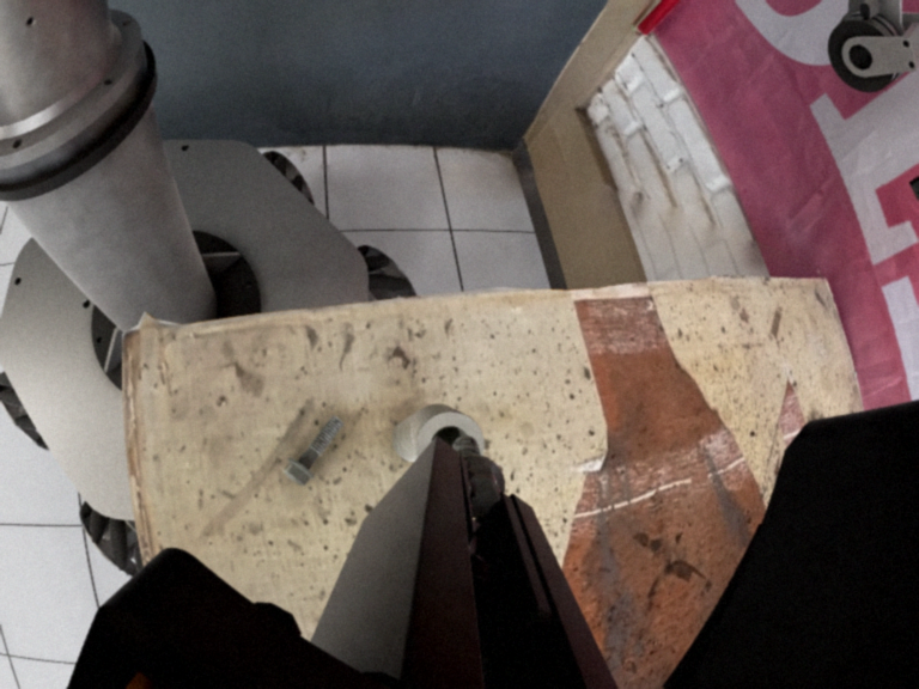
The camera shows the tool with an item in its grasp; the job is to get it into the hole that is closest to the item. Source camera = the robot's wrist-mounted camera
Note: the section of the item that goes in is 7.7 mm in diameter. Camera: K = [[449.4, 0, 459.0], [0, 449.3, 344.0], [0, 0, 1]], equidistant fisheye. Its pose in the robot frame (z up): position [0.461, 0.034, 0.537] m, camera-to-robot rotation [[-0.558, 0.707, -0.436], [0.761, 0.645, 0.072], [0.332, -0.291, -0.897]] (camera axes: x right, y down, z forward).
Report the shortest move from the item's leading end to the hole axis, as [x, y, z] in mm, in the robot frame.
[2.8, -0.4, -0.9]

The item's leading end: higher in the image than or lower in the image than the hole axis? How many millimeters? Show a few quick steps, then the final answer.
Leading end at x=465, y=447, hole at x=450, y=445
Gap along the axis ≈ 17.1 mm
Pushed straight in, it lands at x=456, y=439
Its miss has a component of 5.9 px up in the image
Scale that way ≈ 2.91 px/mm
Offset = 5.9 / 2.91 = 2.0 mm
So: 2.0 mm higher

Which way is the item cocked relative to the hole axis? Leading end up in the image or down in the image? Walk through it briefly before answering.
Leading end at x=465, y=447
20 mm back along its center line: x=469, y=470
If it were straight, that would be at x=478, y=459
The difference has a component of 10.8 px down in the image
At about 3.76 px/mm, that's 10.8 / 3.76 = 2.9 mm
Its rear end leans asin(2.9 / 20) = 8° that way, so its leading end points up in the image
So: Up

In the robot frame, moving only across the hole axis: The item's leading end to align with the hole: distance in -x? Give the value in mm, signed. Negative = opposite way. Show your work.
Move right ≈ -2.1 mm, along [-0.61, 0.77, 0.19]
Move down in the image ≈ 2.0 mm, along [0.74, 0.64, -0.23]
x: -2.1 × -0.61 + 2.0 × 0.74 = 2.8 mm
So: -2.8

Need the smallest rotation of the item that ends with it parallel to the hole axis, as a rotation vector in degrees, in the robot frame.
[0, -10, 0]
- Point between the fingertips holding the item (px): x=447, y=518
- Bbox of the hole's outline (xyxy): [430, 426, 470, 465]
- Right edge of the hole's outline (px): x=470, y=445
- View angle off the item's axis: 18°
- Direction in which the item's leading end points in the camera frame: [-0.04, -0.07, 1.00]
